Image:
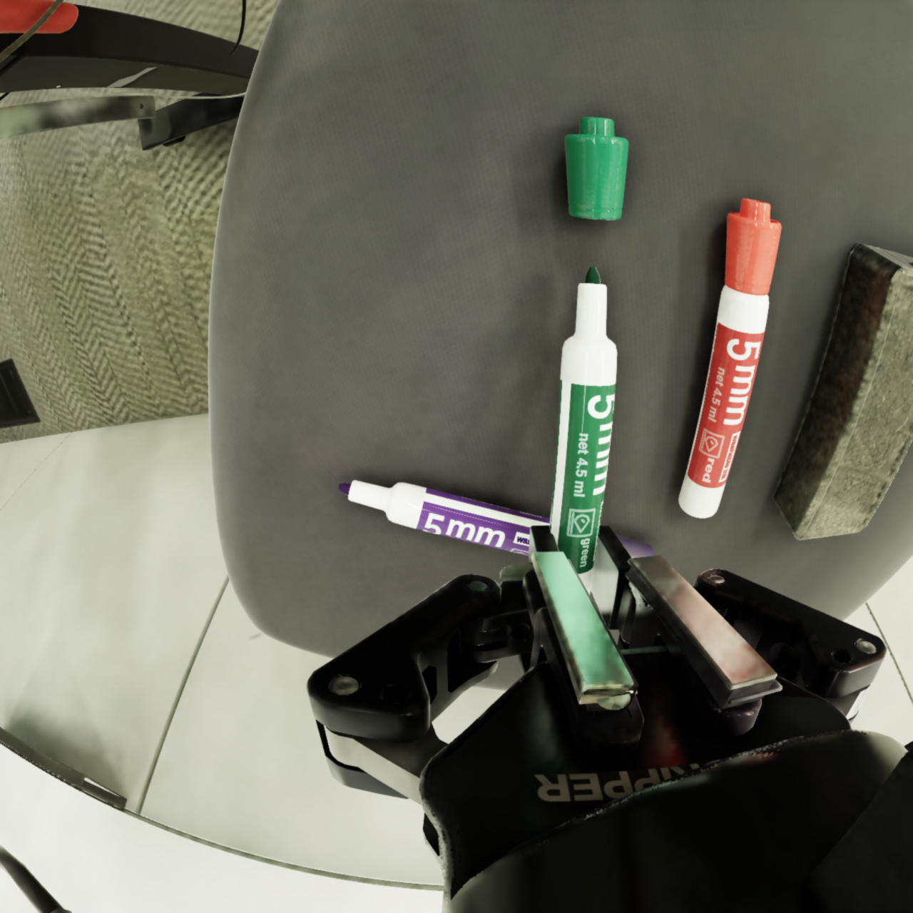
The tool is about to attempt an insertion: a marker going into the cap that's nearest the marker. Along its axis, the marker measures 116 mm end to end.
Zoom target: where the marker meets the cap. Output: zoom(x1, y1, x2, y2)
zoom(500, 170, 680, 350)
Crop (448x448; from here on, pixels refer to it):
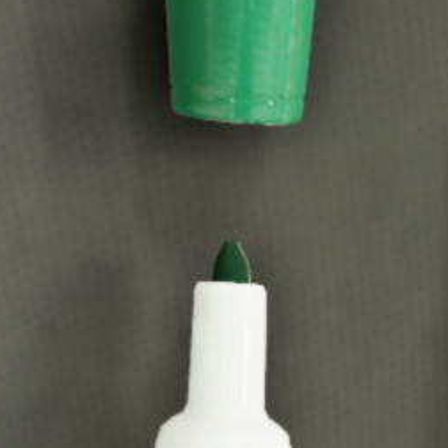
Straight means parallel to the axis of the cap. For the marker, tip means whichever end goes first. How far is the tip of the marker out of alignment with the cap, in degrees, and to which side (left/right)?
2 degrees, left
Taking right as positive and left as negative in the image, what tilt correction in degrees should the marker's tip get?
2°
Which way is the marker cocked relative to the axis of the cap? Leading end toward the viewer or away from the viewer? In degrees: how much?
16° away
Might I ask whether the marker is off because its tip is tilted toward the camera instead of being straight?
No
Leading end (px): (231, 242)
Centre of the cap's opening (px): (236, 115)
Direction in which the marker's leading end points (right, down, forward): [0.00, -0.94, -0.34]
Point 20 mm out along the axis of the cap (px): (228, 272)
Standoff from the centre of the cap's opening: 15.6 mm
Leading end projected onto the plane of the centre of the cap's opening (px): (237, 117)
